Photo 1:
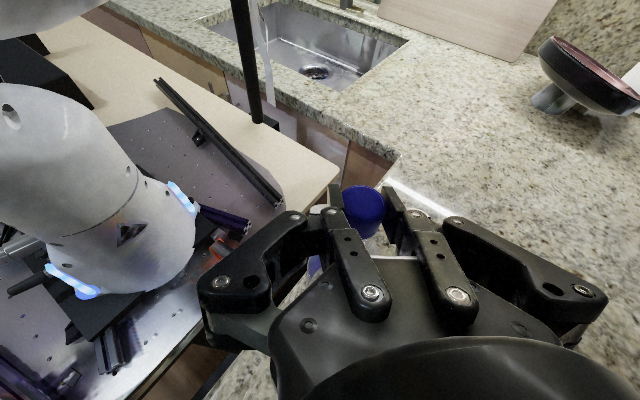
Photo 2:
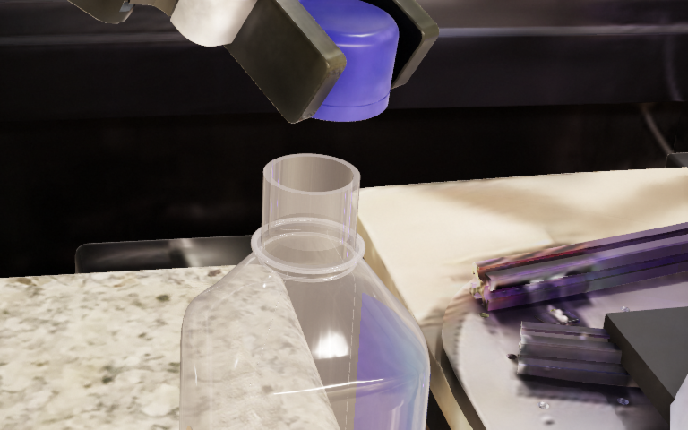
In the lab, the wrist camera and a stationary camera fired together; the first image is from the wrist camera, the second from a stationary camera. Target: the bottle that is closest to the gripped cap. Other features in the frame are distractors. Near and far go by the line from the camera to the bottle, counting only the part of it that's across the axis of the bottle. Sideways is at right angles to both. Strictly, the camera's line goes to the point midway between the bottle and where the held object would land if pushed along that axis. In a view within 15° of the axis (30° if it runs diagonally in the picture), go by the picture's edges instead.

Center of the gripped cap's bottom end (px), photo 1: (357, 220)
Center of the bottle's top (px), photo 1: (357, 236)
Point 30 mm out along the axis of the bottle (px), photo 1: (365, 216)
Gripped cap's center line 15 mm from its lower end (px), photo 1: (361, 207)
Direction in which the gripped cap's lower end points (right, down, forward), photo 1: [-0.05, 0.63, 0.78]
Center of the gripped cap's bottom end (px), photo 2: (329, 95)
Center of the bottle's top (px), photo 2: (311, 173)
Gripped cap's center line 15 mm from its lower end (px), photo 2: (336, 41)
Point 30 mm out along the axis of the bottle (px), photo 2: (318, 64)
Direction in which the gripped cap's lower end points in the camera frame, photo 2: [-0.12, 0.86, 0.49]
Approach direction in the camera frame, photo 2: [-0.06, 0.89, 0.45]
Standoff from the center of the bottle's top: 21.1 mm
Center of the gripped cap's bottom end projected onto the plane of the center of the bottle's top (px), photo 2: (324, 171)
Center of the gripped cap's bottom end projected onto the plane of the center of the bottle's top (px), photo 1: (352, 234)
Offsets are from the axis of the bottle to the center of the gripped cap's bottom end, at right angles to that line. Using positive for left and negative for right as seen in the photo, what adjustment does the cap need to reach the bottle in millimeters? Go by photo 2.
+3.3 mm
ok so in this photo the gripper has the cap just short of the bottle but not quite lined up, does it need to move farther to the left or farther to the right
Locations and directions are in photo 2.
farther to the left
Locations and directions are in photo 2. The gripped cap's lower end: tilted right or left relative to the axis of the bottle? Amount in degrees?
3.4° left
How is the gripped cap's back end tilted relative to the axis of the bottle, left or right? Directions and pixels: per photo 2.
Right
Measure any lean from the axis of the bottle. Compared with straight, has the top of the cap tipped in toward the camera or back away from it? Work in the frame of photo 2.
It has tipped 2.6 degrees in toward the camera.
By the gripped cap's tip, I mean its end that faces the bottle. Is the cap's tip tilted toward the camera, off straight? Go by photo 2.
No.
